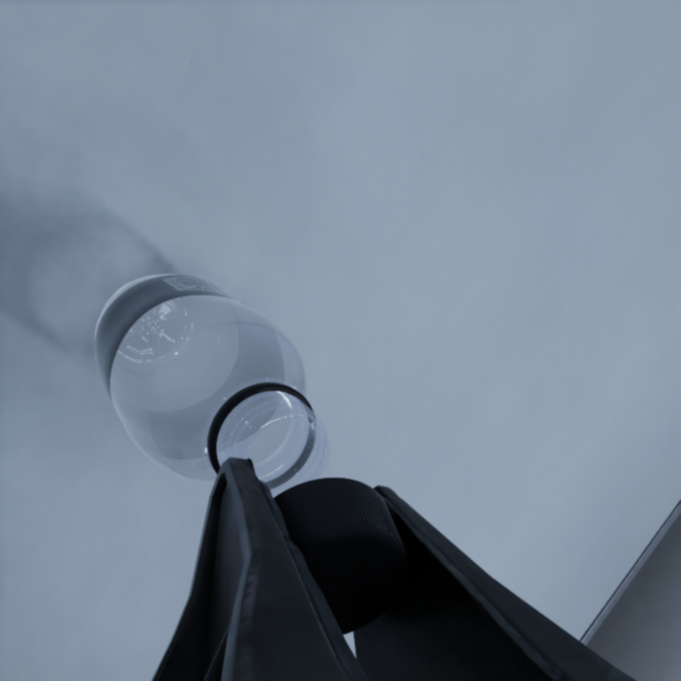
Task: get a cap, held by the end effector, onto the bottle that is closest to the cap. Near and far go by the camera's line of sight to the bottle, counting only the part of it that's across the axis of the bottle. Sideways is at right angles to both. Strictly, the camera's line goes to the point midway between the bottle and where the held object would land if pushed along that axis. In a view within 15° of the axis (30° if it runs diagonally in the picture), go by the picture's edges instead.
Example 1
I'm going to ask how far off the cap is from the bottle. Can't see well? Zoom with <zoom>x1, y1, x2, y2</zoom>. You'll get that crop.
<zoom>110, 340, 440, 670</zoom>
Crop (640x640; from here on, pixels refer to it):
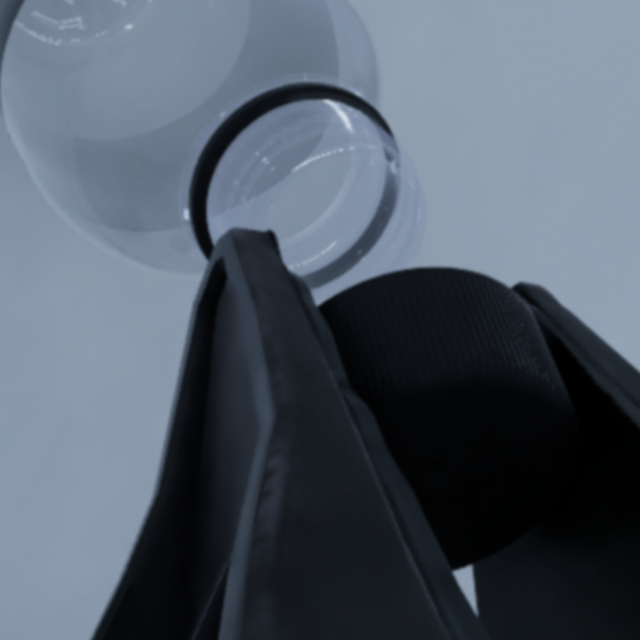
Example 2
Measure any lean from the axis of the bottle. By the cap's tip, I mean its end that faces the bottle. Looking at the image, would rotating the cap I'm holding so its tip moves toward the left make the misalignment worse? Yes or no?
No
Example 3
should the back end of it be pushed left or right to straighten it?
right
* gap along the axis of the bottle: 30 mm
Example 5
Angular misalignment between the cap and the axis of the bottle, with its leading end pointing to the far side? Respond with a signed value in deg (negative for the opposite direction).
-3.2
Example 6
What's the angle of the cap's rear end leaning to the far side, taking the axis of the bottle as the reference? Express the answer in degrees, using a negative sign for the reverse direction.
3.2
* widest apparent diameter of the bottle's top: 198 px
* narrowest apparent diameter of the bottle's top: 157 px
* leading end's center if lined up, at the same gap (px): (455, 345)
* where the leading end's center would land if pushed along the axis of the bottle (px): (298, 257)
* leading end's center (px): (404, 375)
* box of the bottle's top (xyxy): [251, 142, 427, 323]
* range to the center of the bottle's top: 15.5 cm
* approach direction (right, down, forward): [-0.48, -0.24, 0.84]
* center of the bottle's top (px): (342, 233)
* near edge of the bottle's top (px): (285, 173)
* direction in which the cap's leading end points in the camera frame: [-0.26, -0.48, 0.84]
